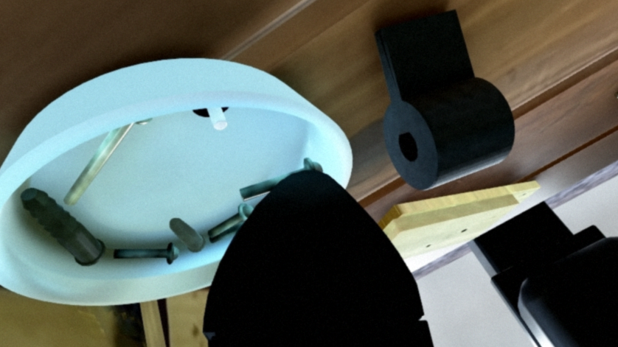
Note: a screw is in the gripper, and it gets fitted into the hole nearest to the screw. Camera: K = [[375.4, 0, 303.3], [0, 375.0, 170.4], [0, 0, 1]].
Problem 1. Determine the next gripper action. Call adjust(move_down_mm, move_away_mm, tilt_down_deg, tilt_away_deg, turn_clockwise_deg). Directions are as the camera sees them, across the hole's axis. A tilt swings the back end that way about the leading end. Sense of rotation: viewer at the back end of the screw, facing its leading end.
adjust(1.7, 0.4, 0, 1, 0)

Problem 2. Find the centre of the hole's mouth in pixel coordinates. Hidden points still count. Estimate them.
(407, 145)

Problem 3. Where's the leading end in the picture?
(322, 168)

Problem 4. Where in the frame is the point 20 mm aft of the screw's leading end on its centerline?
(251, 192)

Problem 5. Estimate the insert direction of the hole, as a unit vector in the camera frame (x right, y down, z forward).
[0.92, -0.31, 0.22]

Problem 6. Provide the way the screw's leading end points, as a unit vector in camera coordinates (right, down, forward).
[0.92, -0.31, 0.24]

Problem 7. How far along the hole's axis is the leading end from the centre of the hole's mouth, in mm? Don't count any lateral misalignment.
27 mm

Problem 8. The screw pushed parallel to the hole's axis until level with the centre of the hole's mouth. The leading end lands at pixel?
(406, 140)

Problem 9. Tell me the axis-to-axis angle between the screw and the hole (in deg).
1 degree
